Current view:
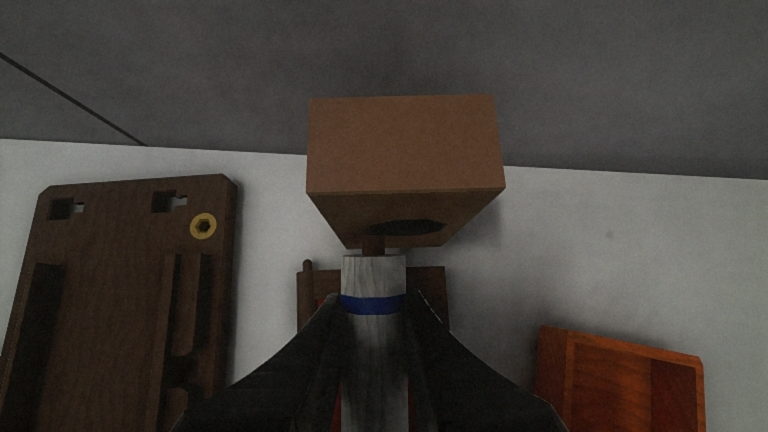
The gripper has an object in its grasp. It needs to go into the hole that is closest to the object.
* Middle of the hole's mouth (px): (407,228)
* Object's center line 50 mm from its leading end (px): (374,367)
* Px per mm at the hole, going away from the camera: 0.6
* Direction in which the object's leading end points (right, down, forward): [-0.01, -1.00, 0.08]
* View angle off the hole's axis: 78°
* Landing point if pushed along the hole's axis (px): (373,230)
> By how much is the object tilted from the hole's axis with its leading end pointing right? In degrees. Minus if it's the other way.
1
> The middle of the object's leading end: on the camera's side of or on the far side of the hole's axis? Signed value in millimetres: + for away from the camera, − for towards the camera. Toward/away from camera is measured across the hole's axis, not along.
1.8
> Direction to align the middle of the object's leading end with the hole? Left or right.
Right
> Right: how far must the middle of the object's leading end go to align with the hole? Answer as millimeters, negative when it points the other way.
13.4
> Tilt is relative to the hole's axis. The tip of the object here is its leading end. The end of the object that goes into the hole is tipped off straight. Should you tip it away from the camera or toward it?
away
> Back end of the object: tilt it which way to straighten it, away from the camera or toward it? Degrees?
Toward the camera, 10°
